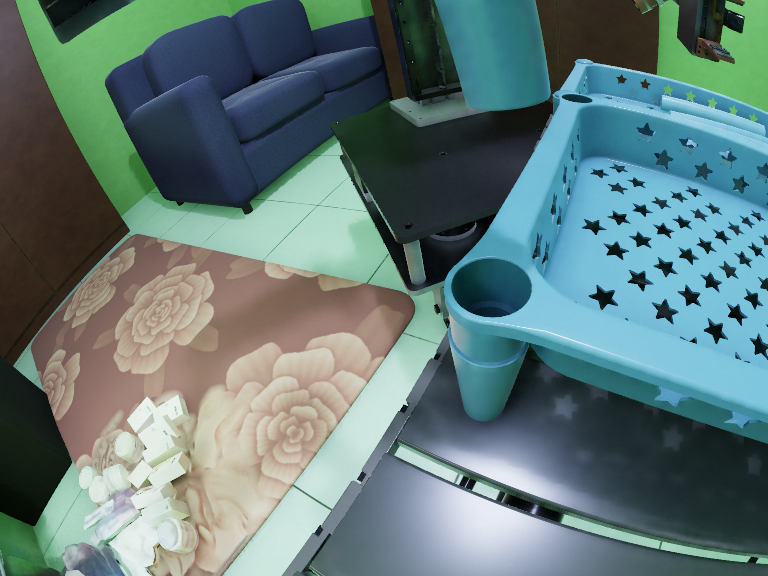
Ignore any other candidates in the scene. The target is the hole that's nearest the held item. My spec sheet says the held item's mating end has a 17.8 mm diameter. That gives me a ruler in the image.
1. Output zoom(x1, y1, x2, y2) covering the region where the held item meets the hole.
zoom(250, 0, 720, 470)
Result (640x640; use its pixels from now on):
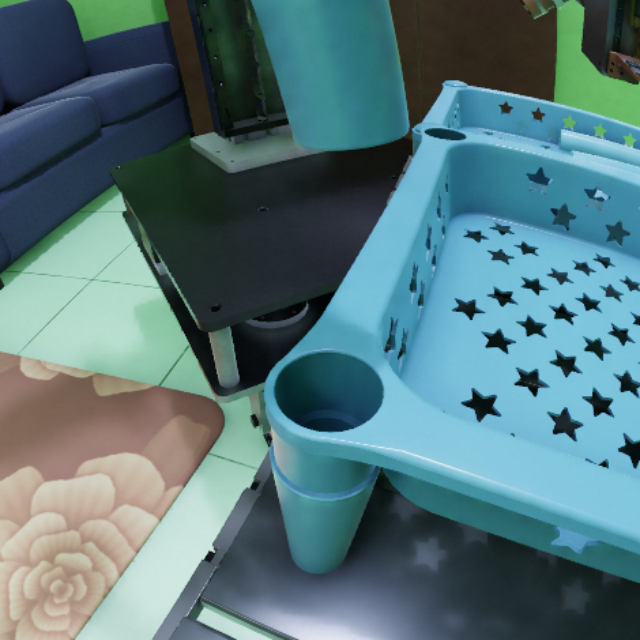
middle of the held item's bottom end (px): (352, 137)
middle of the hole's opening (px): (329, 387)
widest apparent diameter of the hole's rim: 110 px
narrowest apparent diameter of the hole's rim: 81 px
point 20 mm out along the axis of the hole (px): (329, 293)
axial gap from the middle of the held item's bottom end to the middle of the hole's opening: 39.1 mm
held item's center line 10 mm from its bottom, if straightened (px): (347, 73)
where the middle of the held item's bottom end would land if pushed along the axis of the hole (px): (353, 336)

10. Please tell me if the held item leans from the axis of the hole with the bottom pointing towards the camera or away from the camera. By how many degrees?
1° towards

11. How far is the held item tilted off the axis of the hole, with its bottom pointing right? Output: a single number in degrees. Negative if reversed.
+7

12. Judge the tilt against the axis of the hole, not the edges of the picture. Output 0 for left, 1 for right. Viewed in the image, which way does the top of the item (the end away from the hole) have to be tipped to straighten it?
1

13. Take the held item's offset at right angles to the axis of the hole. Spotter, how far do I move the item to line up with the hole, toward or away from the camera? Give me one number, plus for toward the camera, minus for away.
+14.0 mm

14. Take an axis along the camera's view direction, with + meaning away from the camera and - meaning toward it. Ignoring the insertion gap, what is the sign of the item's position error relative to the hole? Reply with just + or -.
+
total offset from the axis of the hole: 14.6 mm
